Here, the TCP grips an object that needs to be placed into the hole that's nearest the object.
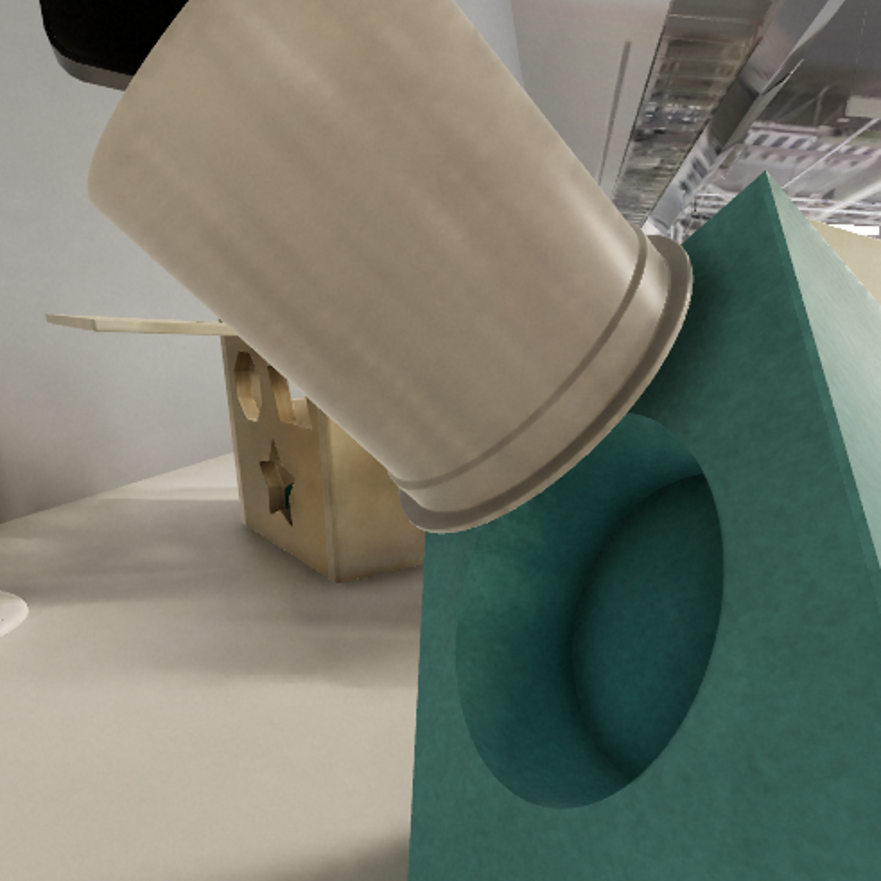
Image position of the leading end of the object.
x=529, y=379

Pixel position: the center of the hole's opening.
x=559, y=597

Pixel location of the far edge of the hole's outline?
x=475, y=544

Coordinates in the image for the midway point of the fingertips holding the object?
x=176, y=30

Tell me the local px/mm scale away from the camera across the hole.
4.6

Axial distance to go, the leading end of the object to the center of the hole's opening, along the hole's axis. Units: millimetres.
10.6 mm

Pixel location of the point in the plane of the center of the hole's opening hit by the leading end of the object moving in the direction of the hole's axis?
x=586, y=409

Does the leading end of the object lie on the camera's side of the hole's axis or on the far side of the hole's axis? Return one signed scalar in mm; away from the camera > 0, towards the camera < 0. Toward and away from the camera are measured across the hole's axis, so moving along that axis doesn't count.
+10.2

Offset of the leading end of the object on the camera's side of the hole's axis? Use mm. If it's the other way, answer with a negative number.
-10.2

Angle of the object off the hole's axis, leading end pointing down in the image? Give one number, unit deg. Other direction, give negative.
+18

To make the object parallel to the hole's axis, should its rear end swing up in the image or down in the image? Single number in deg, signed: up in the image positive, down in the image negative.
-18
